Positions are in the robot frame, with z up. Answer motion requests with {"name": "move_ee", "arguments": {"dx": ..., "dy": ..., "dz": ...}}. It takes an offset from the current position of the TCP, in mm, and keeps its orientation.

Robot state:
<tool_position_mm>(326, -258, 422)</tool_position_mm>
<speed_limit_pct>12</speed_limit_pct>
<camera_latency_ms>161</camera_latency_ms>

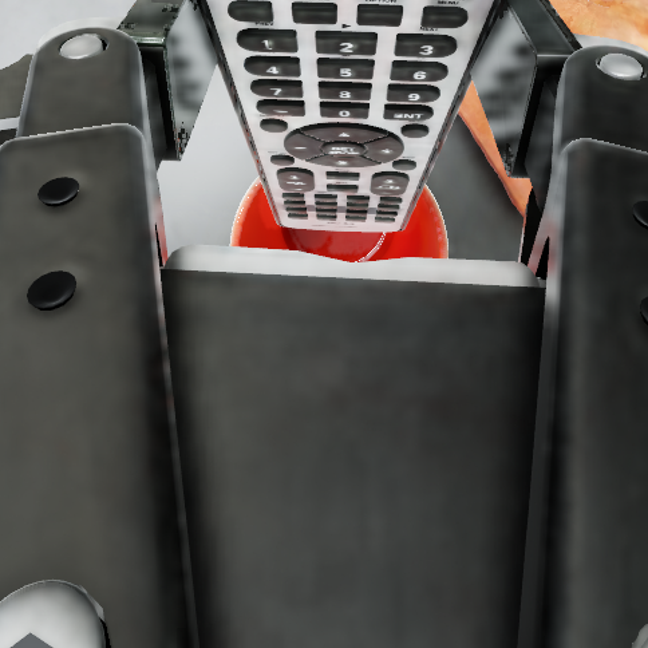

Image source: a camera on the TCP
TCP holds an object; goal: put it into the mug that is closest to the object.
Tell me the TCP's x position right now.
326
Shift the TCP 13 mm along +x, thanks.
{"name": "move_ee", "arguments": {"dx": 13, "dy": 0, "dz": 0}}
